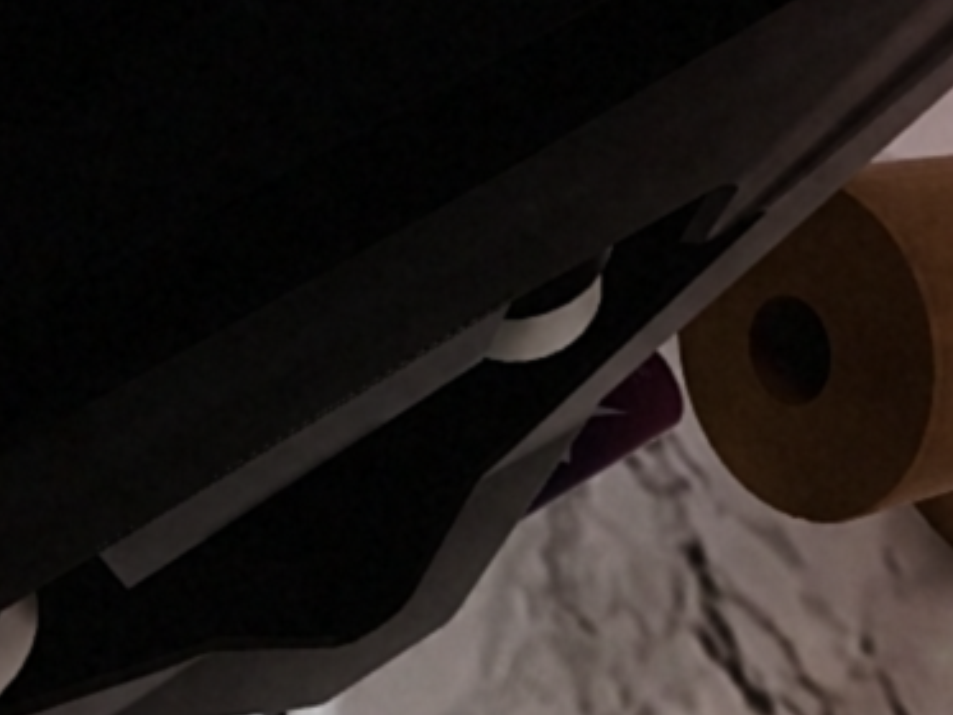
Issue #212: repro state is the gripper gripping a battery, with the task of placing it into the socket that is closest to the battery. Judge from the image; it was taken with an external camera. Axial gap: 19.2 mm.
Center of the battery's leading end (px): (654, 378)
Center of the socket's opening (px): (787, 350)
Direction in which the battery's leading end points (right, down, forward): [0.83, -0.47, 0.29]
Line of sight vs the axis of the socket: 47.0 degrees
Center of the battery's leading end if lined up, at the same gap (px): (642, 379)
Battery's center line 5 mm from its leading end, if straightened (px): (612, 386)
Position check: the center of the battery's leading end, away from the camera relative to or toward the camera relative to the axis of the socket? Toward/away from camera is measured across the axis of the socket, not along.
Toward
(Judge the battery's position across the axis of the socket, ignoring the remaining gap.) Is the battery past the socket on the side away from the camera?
No
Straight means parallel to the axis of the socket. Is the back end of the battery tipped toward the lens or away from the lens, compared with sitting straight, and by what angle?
Away from the lens, 8.9°
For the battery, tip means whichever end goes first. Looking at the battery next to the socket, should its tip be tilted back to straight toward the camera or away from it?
Its tip should be tilted back away from the camera.
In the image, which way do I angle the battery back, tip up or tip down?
Tip down
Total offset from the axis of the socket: 2.1 mm
